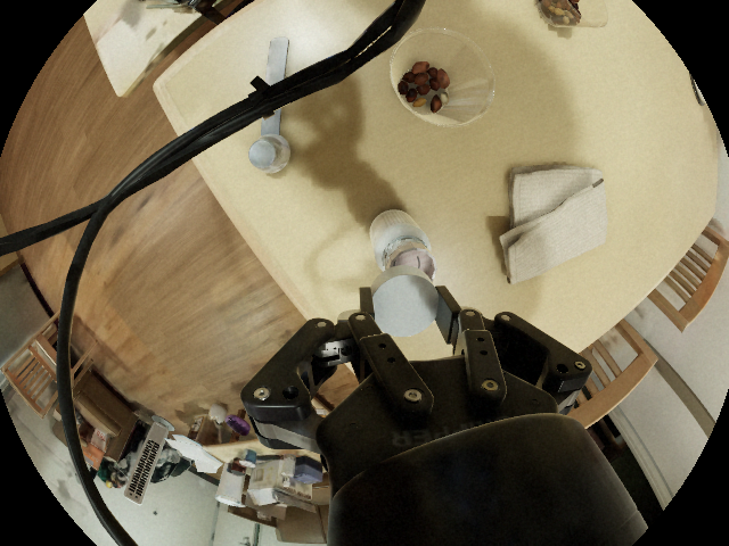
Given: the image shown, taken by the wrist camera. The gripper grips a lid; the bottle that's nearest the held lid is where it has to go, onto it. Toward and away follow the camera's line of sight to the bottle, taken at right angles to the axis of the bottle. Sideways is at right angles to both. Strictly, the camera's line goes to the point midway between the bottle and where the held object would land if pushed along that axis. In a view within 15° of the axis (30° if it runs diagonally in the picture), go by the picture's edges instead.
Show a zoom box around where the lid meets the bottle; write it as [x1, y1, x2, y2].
[300, 200, 460, 360]
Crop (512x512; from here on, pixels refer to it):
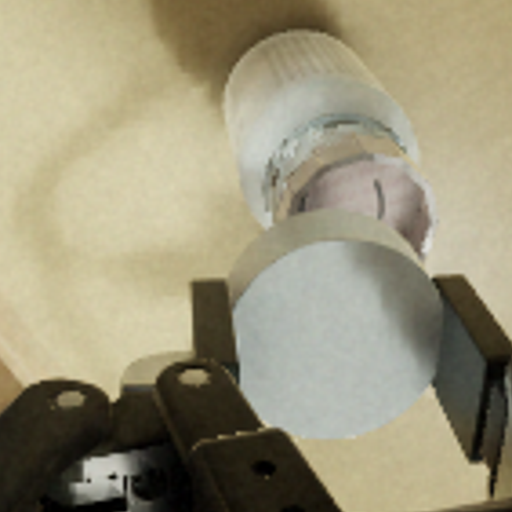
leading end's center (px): (325, 308)
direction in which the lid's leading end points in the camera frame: [-0.02, -0.35, 0.94]
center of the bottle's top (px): (362, 227)
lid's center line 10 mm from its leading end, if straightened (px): (334, 335)
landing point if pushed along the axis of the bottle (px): (305, 250)
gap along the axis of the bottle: 2.60 cm
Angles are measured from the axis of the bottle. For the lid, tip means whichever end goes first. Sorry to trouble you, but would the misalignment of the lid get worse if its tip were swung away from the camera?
Yes
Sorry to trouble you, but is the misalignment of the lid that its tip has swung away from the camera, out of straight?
Yes
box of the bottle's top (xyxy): [282, 152, 439, 297]
